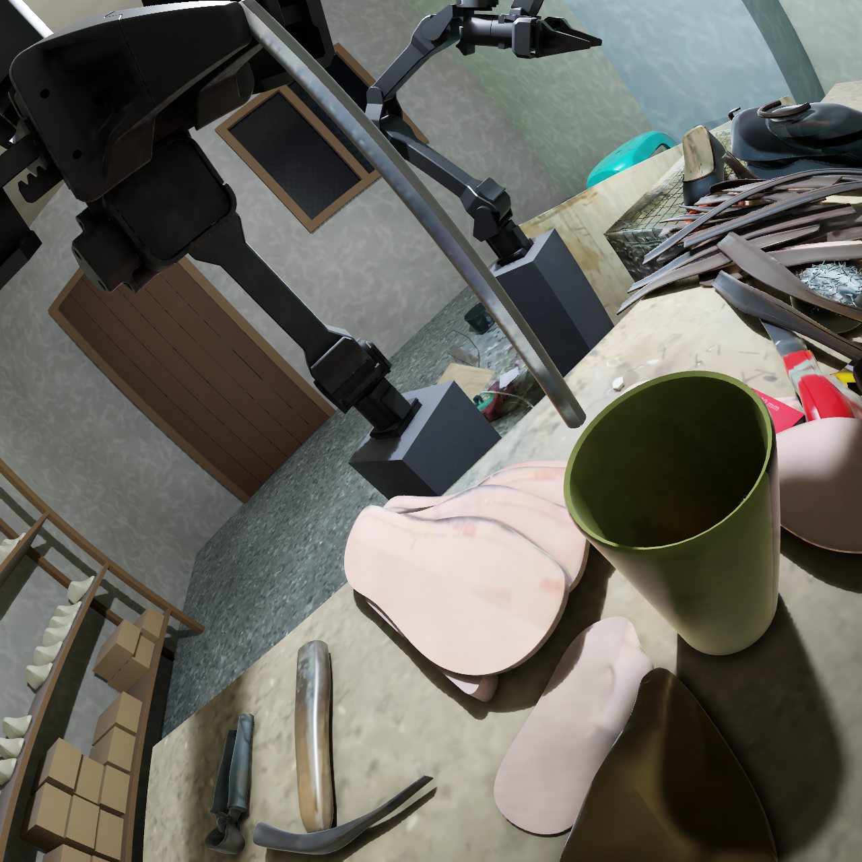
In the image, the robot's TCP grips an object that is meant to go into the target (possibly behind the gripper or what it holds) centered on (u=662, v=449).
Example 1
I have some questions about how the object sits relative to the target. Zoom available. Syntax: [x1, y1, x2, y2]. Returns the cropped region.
[382, 330, 862, 810]
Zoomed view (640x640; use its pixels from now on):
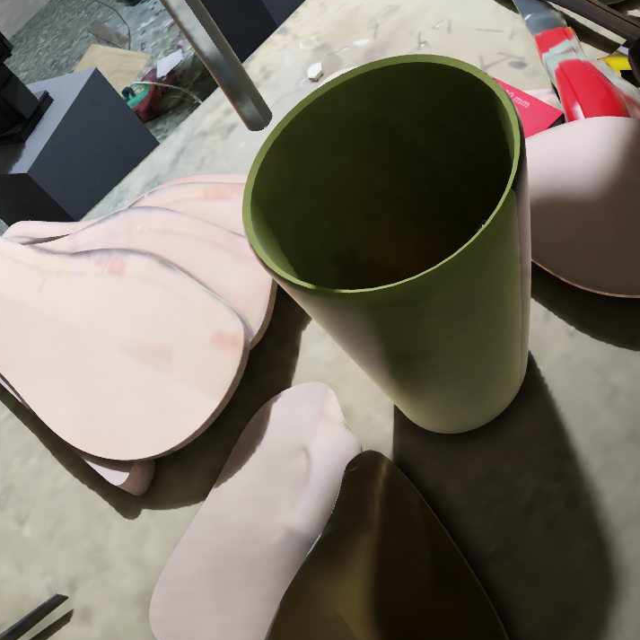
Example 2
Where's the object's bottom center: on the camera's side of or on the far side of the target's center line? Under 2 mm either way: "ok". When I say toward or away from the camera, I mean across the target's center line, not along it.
Camera's side
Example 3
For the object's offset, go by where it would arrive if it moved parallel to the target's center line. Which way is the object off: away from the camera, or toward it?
toward
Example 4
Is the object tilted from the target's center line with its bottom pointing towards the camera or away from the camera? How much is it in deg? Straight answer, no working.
0°
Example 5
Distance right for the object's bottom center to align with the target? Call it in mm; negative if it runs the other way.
18.4
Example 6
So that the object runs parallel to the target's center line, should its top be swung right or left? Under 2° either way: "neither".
neither
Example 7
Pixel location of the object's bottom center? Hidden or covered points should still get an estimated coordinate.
(261, 123)
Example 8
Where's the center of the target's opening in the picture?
(374, 159)
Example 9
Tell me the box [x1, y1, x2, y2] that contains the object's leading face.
[248, 112, 274, 134]
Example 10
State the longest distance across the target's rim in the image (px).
287 px
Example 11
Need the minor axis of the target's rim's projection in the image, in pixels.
208 px
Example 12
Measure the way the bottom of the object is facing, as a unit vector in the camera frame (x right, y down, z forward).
[0.60, 0.67, 0.44]
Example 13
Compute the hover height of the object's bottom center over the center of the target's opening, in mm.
28.6 mm
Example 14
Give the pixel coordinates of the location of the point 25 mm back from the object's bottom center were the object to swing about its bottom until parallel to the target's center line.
(200, 34)
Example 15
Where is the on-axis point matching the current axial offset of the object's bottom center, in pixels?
(330, 71)
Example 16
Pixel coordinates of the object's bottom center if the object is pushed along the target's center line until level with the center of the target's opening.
(312, 204)
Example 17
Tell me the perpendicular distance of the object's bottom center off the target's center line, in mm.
18.6 mm
